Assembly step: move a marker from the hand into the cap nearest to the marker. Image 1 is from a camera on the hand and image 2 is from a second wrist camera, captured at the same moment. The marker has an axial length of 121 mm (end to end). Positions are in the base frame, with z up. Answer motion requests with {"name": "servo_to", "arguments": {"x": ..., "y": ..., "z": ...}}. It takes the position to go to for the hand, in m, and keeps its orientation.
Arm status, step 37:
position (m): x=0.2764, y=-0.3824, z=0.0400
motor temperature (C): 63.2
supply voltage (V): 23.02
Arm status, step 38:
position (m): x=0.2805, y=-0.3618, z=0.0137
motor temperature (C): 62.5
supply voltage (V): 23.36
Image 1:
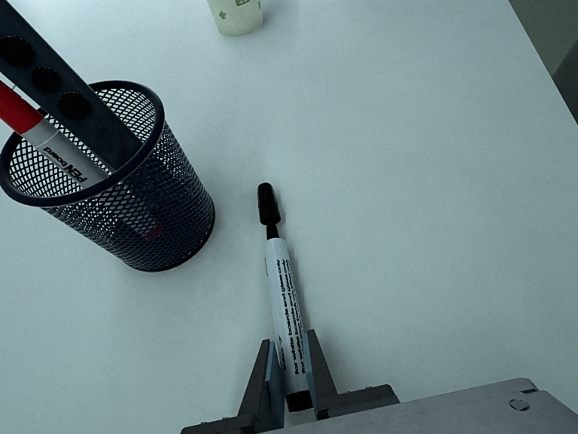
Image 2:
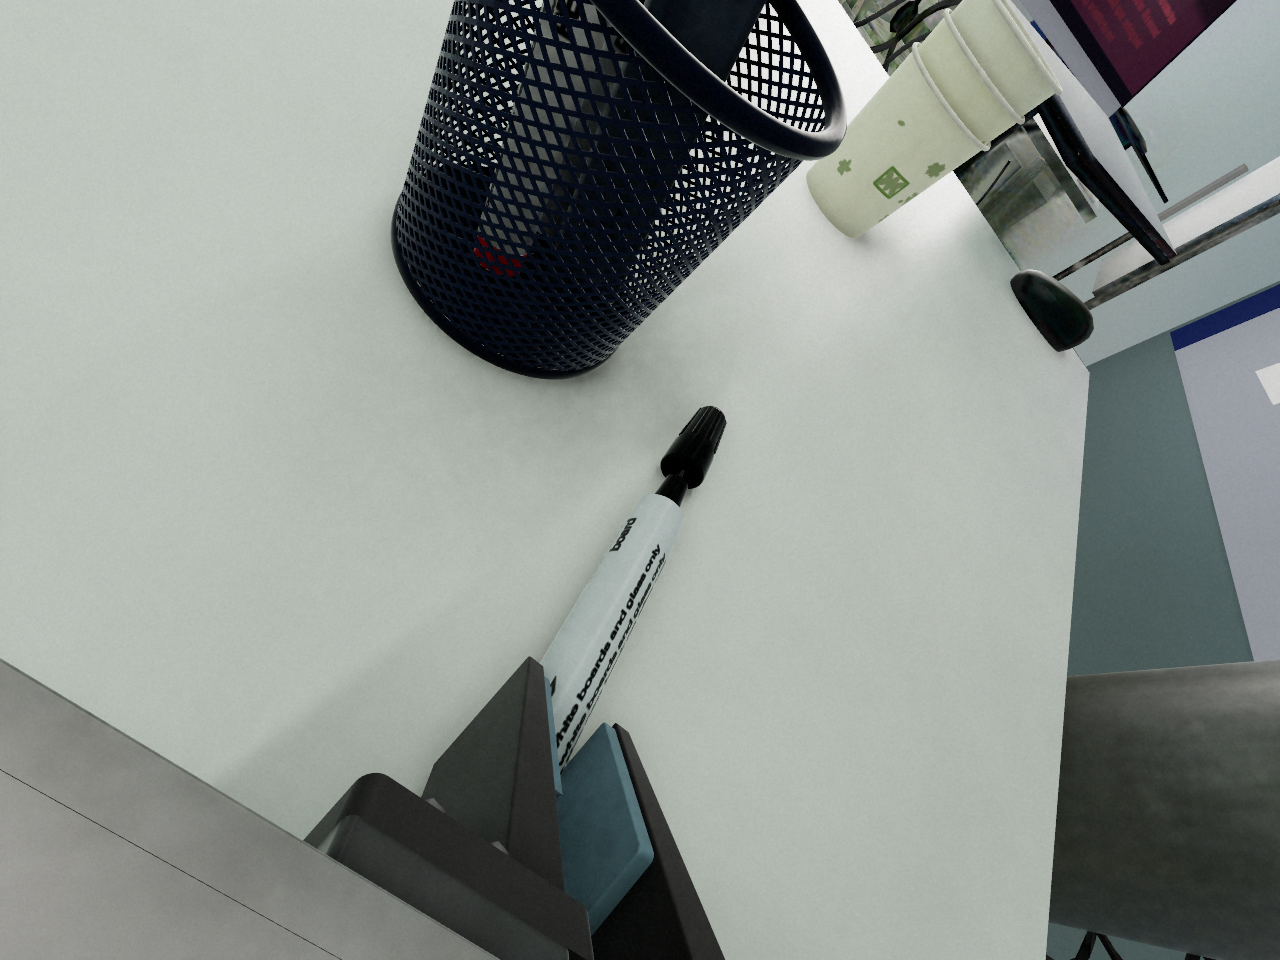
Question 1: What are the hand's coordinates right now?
x=0.2805, y=-0.3618, z=0.0137

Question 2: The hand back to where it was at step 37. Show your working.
Now at x=0.2805, y=-0.3618, z=0.0137
Move by x=-0.0041, y=-0.0206, z=0.0263
x: 0.2805 - 0.0041 = 0.2764
y: -0.3618 - 0.0206 = -0.3824
z: 0.0137 + 0.0263 = 0.0400
Final answer: {"name": "servo_to", "arguments": {"x": 0.2764, "y": -0.3824, "z": 0.0400}}

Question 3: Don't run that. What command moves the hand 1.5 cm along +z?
{"name": "servo_to", "arguments": {"x": 0.2805, "y": -0.3618, "z": 0.0287}}
